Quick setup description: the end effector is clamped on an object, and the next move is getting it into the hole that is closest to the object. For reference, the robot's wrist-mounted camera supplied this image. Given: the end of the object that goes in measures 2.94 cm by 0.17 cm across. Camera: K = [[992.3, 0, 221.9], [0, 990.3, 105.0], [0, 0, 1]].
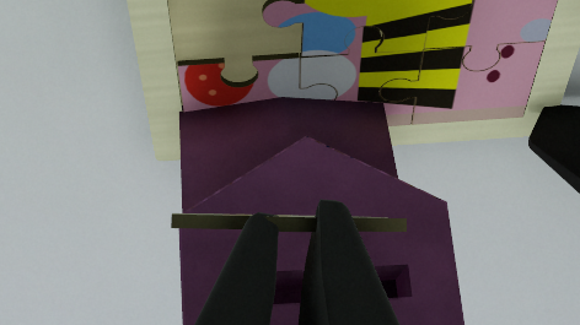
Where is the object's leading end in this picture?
[262, 219]

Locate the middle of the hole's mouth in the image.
[320, 285]

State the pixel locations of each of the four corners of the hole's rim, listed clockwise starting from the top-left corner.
[229, 273], [408, 264], [412, 296], [231, 306]

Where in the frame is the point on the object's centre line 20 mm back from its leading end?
[273, 221]

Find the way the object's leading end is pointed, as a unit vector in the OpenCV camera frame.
[-0.04, 0.10, 0.99]

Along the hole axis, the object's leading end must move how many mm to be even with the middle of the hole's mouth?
Can't tell exactly from nearly end-on: roughly 23 to 43 mm. A side view would help.

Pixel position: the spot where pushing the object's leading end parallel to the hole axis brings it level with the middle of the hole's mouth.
[255, 258]

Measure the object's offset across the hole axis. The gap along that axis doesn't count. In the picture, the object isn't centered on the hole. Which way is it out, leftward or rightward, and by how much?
Leftward, 12 mm

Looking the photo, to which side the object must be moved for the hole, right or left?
Right

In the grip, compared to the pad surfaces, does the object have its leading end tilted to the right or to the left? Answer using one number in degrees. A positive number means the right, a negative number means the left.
-3

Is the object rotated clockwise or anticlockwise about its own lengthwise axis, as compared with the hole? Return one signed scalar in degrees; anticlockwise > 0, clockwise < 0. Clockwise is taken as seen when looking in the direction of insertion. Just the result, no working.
-4

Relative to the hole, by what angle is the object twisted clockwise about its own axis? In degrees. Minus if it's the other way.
4

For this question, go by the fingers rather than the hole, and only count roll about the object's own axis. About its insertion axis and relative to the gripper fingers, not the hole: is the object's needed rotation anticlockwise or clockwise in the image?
clockwise

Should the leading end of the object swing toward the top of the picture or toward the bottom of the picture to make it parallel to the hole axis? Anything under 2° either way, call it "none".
down

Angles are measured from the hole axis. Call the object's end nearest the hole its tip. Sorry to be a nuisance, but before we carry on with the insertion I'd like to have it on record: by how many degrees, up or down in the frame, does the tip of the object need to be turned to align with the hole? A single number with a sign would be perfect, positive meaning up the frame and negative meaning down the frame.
-16°

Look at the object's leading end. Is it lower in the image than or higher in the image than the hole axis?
higher

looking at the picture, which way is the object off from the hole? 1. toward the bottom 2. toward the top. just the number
2

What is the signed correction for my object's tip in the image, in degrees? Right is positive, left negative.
2°

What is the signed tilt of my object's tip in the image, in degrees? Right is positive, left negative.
-2°

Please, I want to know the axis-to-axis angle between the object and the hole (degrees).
16°
